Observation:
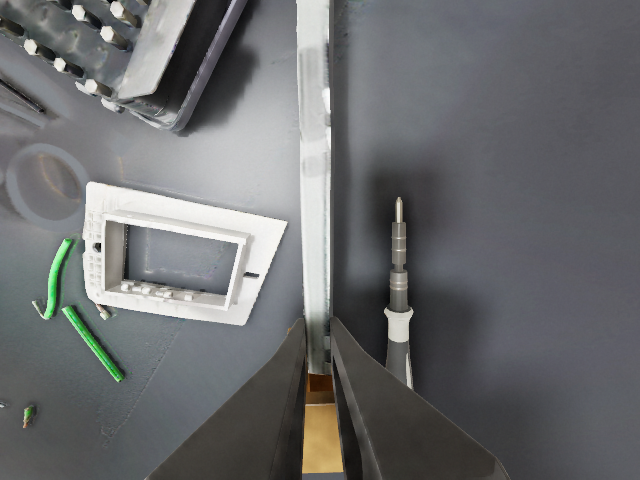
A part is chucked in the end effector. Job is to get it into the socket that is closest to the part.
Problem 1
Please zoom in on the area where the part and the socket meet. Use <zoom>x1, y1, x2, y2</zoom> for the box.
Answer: <zoom>260, 280, 410, 430</zoom>
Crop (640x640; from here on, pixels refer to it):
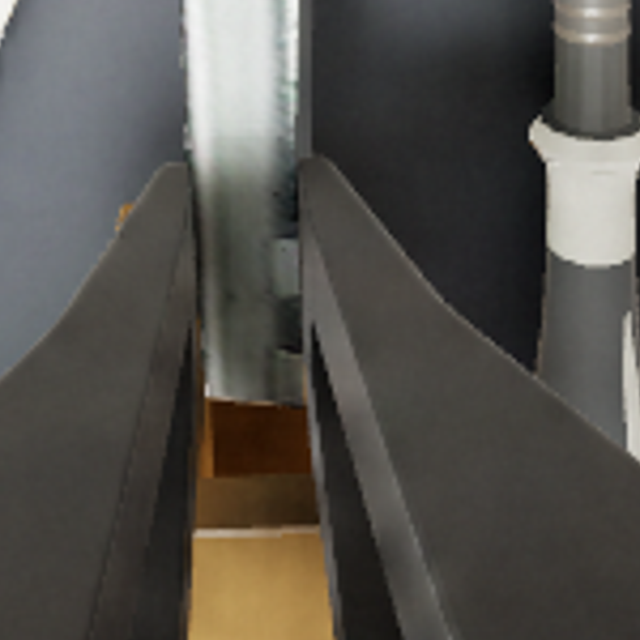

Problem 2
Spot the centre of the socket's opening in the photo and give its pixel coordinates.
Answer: (264, 423)

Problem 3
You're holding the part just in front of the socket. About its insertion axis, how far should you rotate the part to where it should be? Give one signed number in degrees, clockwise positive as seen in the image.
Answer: -9°

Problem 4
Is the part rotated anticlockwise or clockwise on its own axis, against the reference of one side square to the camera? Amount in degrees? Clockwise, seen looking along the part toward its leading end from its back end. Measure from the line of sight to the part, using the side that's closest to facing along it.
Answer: clockwise, 10°

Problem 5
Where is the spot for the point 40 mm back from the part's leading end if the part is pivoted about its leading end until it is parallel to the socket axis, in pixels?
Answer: (246, 13)

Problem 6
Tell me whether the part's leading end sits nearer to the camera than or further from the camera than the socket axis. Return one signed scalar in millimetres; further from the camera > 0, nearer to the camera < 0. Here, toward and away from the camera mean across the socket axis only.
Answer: 4.3

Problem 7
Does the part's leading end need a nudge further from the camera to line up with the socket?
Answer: no

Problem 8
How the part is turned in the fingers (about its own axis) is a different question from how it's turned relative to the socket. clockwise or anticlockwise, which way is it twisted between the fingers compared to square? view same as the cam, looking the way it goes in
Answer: clockwise

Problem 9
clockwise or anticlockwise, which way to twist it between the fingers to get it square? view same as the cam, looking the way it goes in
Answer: anticlockwise

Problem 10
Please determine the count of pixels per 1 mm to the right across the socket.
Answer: 9.8

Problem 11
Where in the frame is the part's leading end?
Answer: (261, 370)

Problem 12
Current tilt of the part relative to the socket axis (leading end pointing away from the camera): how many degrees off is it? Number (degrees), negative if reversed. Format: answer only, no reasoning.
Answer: 0

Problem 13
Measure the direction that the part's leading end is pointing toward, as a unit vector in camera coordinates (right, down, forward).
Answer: [0.02, 0.98, 0.20]

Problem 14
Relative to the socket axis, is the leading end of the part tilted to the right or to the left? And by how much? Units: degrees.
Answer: left, 1°

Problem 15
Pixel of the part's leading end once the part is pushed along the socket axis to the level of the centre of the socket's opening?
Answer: (262, 394)

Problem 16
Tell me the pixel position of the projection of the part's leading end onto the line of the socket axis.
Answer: (263, 398)

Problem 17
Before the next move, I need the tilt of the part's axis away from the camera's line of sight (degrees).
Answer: 53°
